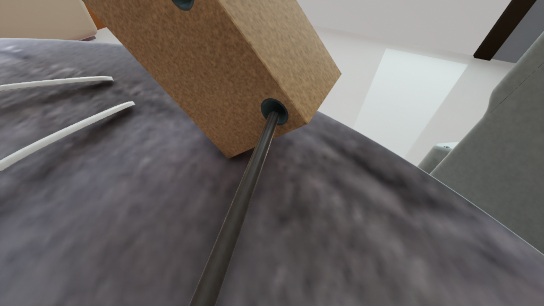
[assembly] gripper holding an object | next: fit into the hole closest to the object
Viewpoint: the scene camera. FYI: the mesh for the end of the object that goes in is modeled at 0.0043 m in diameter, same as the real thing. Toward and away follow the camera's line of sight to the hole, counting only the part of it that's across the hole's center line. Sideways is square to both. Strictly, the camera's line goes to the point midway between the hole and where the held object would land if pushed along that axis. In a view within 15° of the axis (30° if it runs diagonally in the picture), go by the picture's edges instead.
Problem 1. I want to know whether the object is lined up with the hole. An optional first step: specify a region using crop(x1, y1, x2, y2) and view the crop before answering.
crop(210, 70, 310, 170)
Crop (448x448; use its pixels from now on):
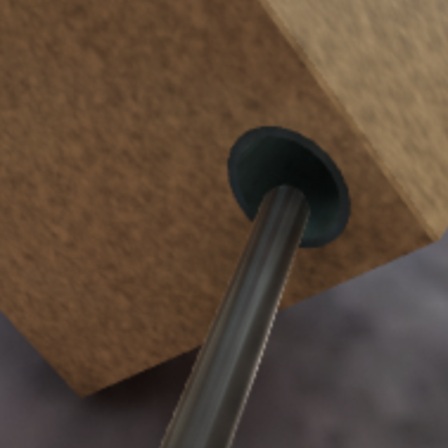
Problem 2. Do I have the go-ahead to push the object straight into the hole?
Not yet. Tilt the object's back end 13 degrees to the left and 8 degrees further from the camera, pivoting on its leading end. Then push it straight in.
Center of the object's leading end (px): (288, 200)
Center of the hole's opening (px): (287, 189)
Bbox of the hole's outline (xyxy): [236, 136, 340, 239]
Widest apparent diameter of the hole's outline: 118 px
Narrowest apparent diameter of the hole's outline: 85 px
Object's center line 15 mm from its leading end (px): (243, 321)
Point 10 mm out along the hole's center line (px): (226, 258)
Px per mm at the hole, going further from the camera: 8.8
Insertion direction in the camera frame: [0.47, -0.64, 0.61]
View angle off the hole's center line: 44 degrees
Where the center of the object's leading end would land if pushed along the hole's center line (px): (292, 195)
